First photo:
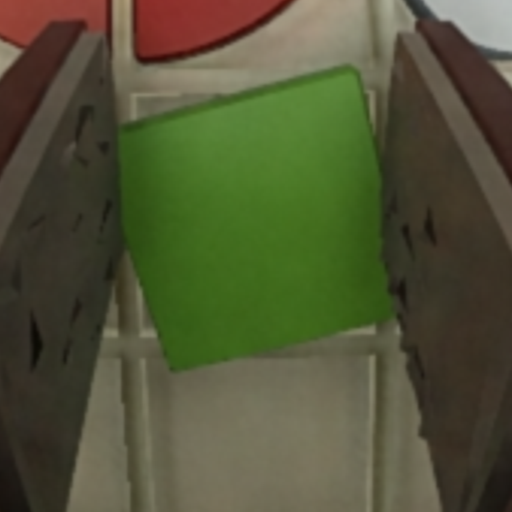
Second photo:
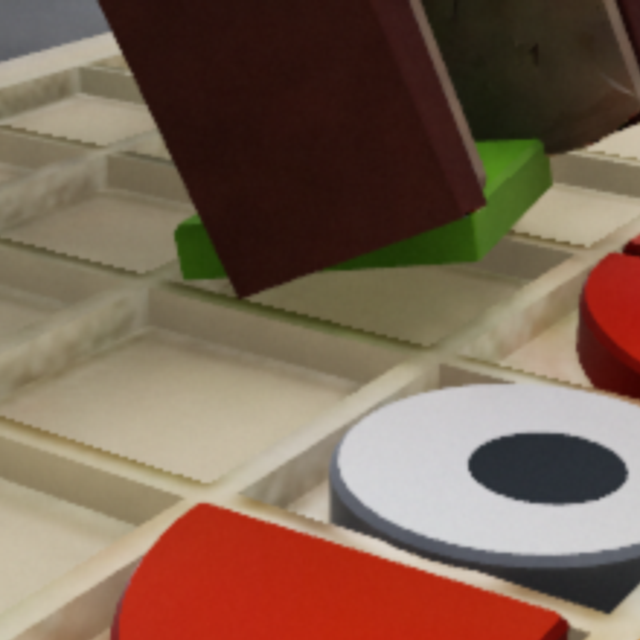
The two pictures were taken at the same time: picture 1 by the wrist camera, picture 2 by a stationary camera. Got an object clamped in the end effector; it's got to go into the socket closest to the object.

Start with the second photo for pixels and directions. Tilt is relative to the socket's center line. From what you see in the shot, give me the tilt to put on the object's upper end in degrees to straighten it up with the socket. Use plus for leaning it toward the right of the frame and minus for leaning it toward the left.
9°

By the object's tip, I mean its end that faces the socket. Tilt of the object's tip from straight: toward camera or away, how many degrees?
Toward, 6°

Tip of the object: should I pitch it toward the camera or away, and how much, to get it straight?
Away, 6°
